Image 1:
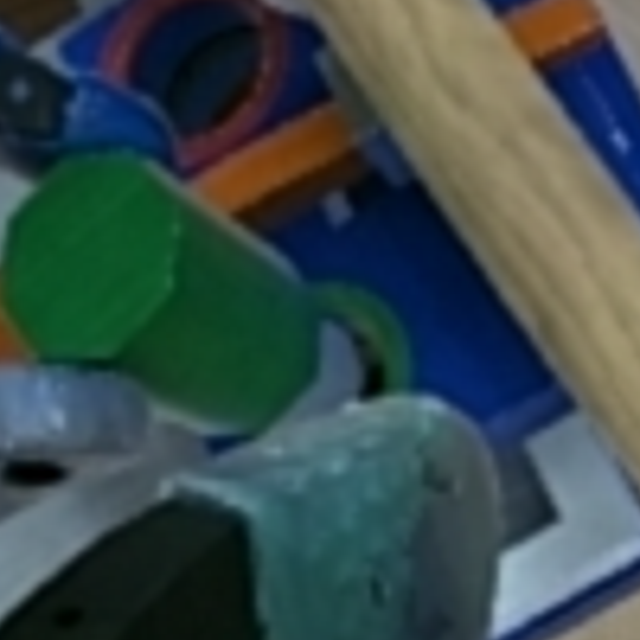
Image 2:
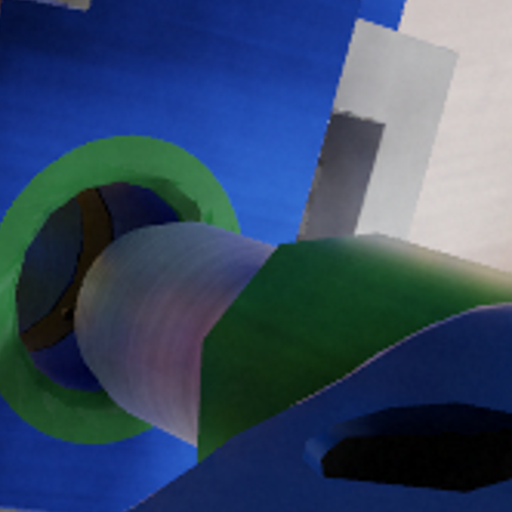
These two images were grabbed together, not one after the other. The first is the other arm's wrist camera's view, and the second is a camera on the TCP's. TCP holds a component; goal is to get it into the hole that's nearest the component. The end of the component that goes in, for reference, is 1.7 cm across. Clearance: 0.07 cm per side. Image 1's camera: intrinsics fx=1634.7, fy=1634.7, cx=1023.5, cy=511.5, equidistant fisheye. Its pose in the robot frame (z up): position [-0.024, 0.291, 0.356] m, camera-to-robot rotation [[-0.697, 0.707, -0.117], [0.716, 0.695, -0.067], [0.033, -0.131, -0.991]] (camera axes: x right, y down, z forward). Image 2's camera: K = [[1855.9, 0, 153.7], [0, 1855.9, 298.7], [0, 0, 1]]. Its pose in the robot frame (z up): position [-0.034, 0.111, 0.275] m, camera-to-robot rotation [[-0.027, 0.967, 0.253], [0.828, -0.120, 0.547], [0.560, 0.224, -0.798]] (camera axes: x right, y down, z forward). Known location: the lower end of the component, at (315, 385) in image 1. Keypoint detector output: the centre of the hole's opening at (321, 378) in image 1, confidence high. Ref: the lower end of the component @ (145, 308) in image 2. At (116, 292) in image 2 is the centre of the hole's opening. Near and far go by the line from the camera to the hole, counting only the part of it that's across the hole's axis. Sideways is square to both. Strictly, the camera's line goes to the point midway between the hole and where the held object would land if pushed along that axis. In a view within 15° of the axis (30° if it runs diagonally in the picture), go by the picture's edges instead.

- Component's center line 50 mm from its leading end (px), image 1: (143, 289)
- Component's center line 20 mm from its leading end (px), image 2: (289, 369)
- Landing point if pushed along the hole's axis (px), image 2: (129, 301)
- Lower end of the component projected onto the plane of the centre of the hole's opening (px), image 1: (321, 389)
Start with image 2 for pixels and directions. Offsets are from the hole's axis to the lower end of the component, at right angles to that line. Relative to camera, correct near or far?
Near
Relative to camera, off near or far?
Far
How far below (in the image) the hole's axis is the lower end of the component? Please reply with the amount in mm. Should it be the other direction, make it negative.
0.3
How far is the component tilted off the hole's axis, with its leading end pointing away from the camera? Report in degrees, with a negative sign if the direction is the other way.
1
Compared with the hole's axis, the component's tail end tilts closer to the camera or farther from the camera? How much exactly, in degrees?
Closer, 1°
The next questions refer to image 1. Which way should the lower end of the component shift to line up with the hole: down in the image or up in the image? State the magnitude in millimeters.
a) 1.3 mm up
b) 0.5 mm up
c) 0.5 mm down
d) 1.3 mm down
a
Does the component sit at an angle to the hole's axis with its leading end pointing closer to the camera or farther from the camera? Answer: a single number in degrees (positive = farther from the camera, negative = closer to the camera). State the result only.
-1
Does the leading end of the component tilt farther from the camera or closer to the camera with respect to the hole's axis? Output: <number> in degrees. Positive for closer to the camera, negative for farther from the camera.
1
